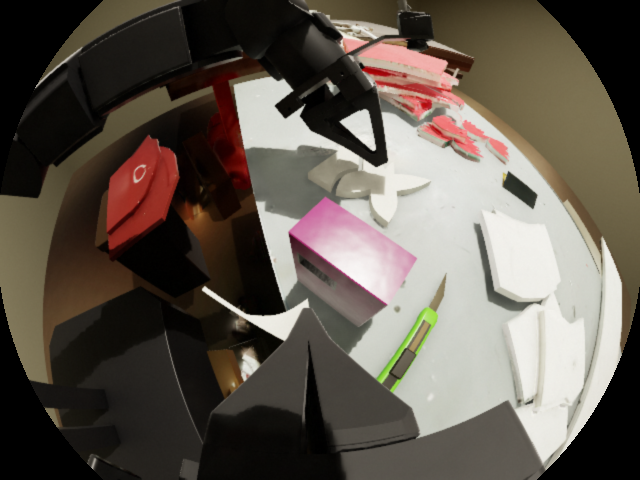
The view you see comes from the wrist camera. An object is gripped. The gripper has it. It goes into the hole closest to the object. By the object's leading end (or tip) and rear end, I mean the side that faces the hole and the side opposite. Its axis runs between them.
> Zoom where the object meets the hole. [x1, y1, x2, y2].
[270, 220, 370, 320]
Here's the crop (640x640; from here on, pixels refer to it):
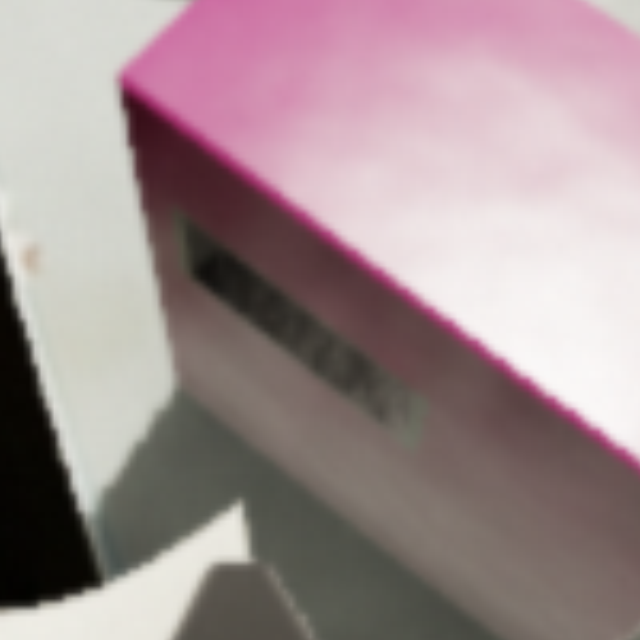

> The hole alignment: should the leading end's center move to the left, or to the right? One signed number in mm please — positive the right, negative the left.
-7.3

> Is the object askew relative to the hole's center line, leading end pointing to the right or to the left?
Left

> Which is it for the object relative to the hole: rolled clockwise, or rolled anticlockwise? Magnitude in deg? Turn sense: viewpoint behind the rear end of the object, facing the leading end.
Clockwise, 3°
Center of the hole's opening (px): (295,331)
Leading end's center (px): (242,514)
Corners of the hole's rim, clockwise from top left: (182,215), (415,394), (403,441), (190,276)
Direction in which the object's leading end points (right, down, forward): [0.43, -0.77, 0.46]
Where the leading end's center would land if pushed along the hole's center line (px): (353,388)
